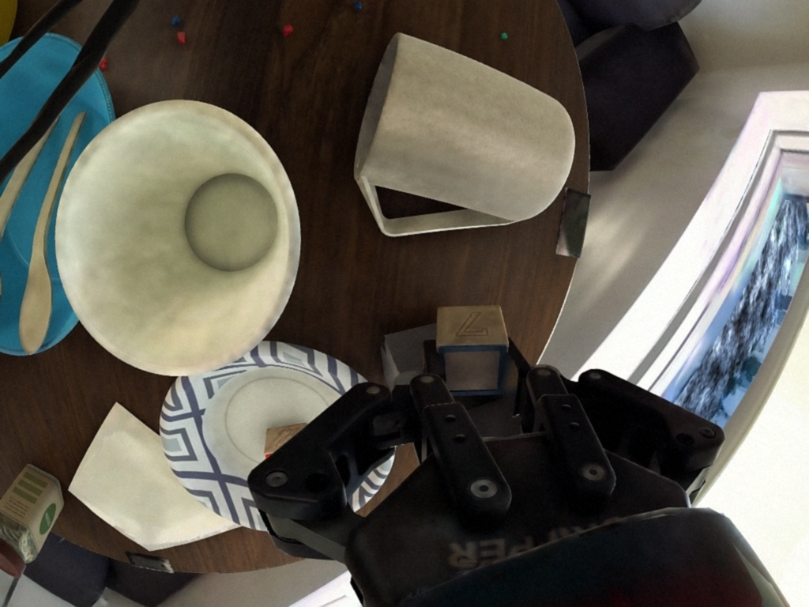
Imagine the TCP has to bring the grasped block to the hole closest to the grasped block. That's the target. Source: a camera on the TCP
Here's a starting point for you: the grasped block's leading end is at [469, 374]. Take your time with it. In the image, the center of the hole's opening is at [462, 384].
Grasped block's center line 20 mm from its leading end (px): [471, 342]
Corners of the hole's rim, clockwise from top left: [421, 371], [478, 355], [506, 396], [443, 417]
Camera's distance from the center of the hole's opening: 18.4 cm
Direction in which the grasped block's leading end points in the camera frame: [0.08, 0.85, 0.52]
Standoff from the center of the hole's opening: 7 mm
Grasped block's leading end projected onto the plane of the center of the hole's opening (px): [469, 384]
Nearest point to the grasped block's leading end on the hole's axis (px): [463, 373]

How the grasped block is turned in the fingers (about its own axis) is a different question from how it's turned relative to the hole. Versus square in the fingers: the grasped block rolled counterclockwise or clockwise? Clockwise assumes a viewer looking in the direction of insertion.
Clockwise

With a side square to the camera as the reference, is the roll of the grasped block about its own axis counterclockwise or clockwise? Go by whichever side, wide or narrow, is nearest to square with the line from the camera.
Counterclockwise

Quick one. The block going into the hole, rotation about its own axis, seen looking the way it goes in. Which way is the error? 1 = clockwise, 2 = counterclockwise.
1

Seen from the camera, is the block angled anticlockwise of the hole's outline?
No
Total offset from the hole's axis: 3 mm
